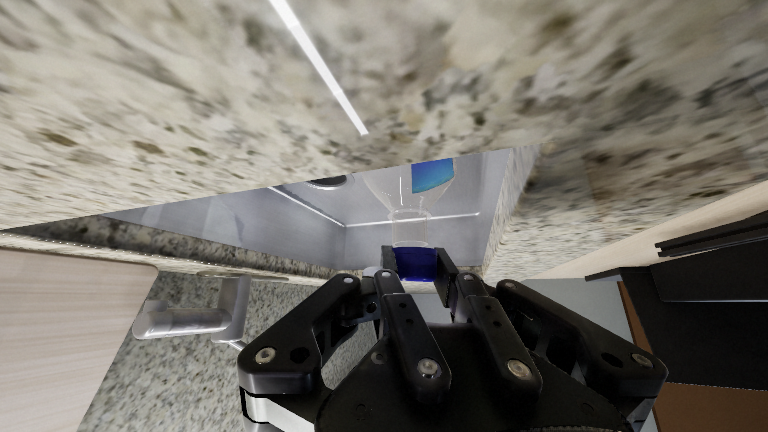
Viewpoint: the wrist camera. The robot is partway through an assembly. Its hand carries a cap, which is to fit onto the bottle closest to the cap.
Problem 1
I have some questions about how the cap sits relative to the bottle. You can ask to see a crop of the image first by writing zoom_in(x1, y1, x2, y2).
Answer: zoom_in(360, 220, 460, 320)
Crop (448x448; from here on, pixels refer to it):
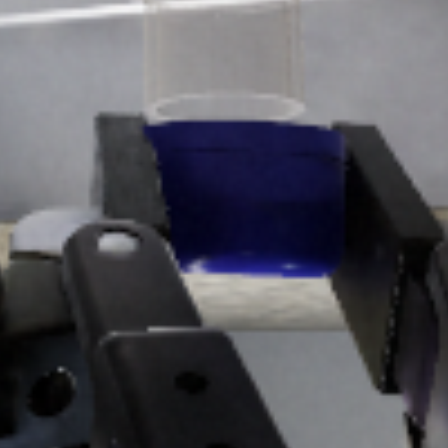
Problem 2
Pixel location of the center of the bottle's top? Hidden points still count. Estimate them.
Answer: (224, 110)
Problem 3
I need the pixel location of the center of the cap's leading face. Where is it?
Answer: (239, 132)
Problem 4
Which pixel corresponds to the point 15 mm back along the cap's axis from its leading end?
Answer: (238, 238)
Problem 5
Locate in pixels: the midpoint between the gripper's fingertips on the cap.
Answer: (227, 174)
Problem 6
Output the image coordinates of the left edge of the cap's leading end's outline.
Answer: (137, 129)
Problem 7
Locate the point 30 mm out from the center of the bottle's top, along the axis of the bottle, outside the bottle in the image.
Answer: (229, 307)
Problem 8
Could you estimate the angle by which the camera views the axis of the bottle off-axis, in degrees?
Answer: 78.0 degrees
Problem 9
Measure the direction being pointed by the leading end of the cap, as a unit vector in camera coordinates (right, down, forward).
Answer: [0.04, -0.97, 0.24]
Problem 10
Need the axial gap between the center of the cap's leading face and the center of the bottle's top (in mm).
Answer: 6 mm
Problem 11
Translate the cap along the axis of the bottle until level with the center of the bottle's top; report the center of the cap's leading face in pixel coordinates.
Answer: (238, 90)
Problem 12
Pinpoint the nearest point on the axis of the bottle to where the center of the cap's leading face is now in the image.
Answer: (225, 149)
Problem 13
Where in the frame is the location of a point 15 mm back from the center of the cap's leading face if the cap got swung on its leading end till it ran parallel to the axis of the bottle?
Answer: (243, 238)
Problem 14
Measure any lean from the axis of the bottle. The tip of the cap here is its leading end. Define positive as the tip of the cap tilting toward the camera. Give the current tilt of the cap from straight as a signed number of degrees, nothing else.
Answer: 4.3
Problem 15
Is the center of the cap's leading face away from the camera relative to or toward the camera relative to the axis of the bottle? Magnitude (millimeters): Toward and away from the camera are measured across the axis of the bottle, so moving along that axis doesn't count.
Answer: Can't tell exactly from this view: probably between 17 mm toward and 3 mm toward. I'd look again from closer, or from another side.
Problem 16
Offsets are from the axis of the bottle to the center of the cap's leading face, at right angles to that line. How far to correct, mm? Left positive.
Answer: 2 mm
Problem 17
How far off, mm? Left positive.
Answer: -2 mm
